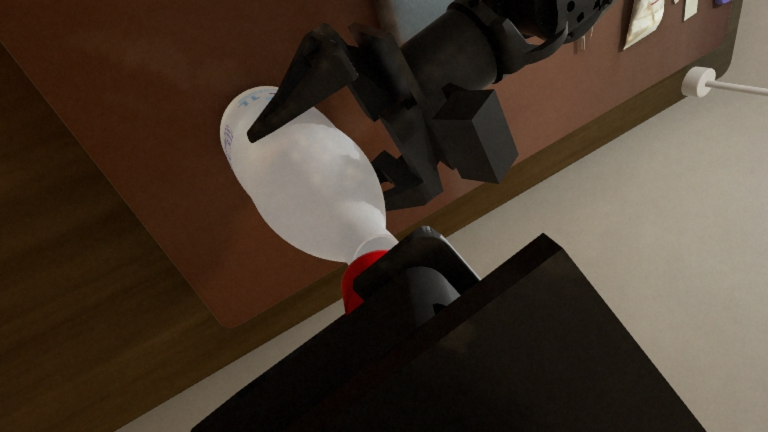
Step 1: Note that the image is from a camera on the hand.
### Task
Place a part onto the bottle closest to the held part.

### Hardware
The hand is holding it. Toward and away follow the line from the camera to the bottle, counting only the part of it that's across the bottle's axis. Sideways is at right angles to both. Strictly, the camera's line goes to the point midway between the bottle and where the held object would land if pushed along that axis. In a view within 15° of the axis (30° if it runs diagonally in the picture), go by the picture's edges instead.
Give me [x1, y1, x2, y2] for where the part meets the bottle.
[290, 180, 480, 370]
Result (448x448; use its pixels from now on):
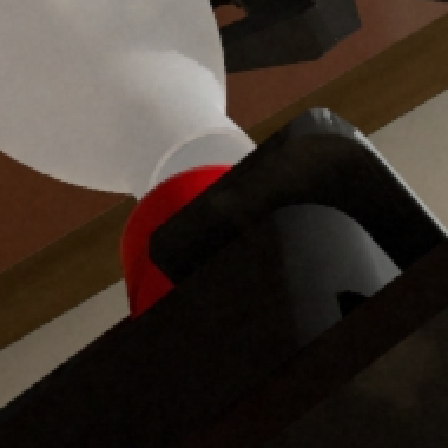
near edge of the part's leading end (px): (162, 179)
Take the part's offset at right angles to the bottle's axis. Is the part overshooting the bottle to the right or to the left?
left
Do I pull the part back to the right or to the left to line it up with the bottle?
right
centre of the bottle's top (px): (206, 184)
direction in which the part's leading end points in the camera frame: [-0.17, -0.44, 0.88]
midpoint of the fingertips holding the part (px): (230, 273)
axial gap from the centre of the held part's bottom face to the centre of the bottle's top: 21.0 mm
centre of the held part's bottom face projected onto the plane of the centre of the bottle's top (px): (162, 181)
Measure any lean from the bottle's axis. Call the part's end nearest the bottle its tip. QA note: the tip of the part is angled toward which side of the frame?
Right
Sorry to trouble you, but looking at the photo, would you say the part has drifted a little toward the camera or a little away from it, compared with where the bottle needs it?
toward
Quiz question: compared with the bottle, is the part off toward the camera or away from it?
Toward it
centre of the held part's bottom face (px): (211, 241)
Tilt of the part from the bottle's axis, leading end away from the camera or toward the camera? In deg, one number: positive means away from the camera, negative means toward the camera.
10
